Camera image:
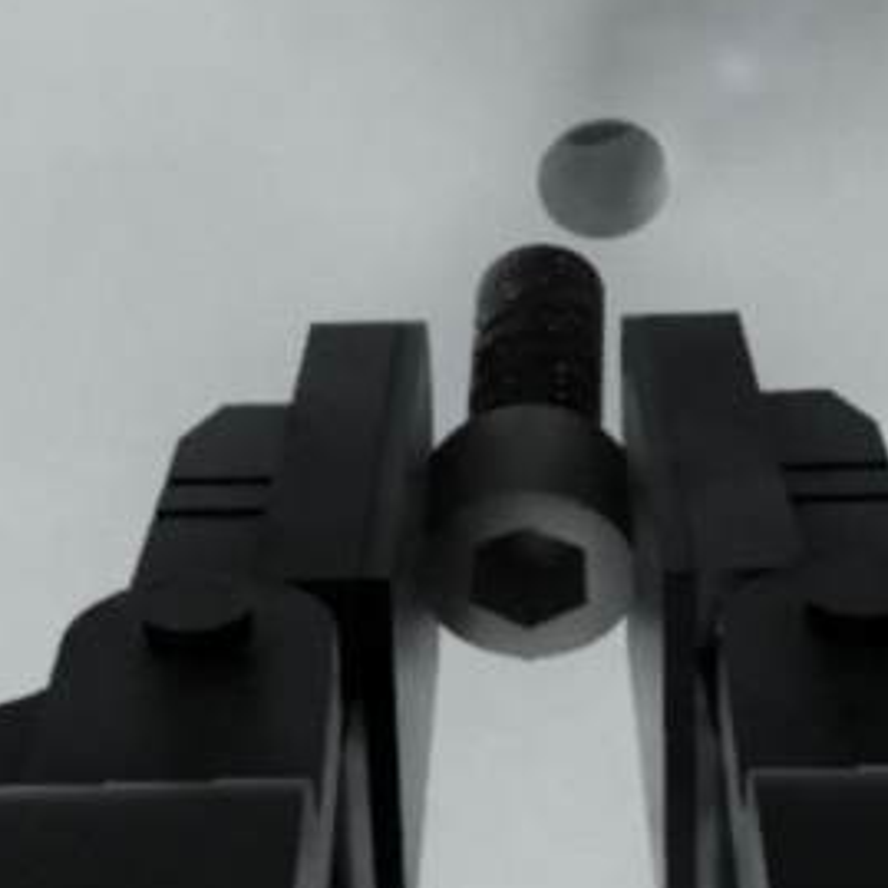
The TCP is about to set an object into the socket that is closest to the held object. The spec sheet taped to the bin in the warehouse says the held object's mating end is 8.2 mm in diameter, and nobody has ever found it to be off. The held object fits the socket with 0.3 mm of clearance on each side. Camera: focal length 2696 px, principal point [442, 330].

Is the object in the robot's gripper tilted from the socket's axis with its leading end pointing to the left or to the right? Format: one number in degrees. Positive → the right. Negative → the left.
6
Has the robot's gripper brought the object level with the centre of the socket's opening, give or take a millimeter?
No
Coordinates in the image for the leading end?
[540, 291]
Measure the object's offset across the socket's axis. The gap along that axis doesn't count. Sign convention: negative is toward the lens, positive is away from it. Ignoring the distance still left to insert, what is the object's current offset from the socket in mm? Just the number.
1.0
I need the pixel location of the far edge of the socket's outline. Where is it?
[613, 237]
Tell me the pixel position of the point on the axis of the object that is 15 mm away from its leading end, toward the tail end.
[534, 434]
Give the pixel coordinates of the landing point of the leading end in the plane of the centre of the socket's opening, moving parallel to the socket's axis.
[529, 204]
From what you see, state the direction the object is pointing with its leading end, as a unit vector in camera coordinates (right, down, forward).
[0.06, -0.59, 0.81]
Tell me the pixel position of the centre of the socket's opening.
[605, 180]
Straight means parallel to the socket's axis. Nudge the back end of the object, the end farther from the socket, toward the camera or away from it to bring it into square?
Toward the camera
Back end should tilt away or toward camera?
toward
